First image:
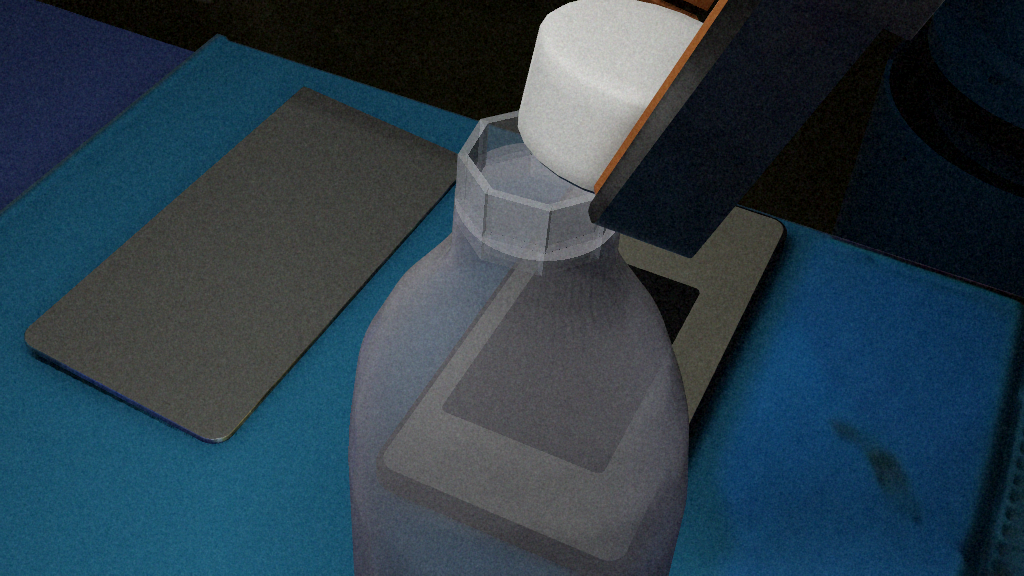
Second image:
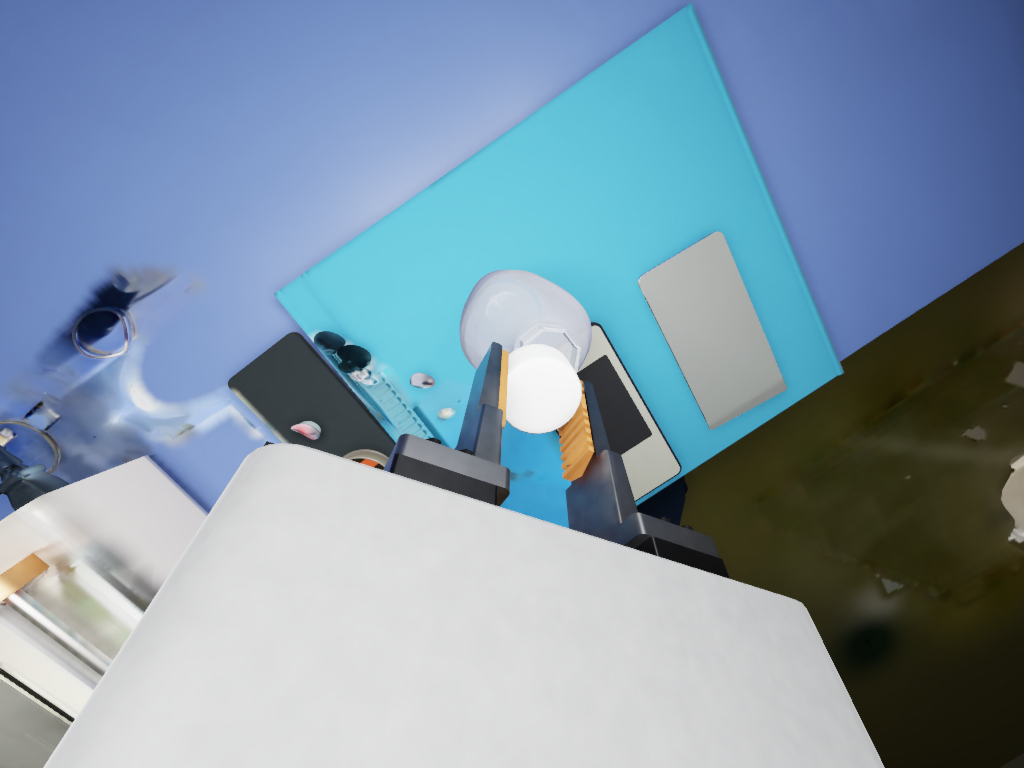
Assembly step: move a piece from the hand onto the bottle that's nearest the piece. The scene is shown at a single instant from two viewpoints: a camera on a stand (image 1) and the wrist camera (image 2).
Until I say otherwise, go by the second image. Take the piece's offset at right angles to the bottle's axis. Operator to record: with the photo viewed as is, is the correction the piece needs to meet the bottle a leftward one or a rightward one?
Rightward
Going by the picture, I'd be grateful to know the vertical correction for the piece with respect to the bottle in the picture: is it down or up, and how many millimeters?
Up, 7.8 mm
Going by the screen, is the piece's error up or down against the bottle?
The error is down on the screen.
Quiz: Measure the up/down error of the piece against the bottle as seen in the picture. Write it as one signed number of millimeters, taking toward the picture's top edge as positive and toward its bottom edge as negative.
-7.8 mm
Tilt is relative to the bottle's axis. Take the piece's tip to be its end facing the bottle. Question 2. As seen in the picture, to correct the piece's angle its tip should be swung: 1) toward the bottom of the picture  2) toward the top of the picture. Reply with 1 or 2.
1
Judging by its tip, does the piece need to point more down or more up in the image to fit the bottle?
down
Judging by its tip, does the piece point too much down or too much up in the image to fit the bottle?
up
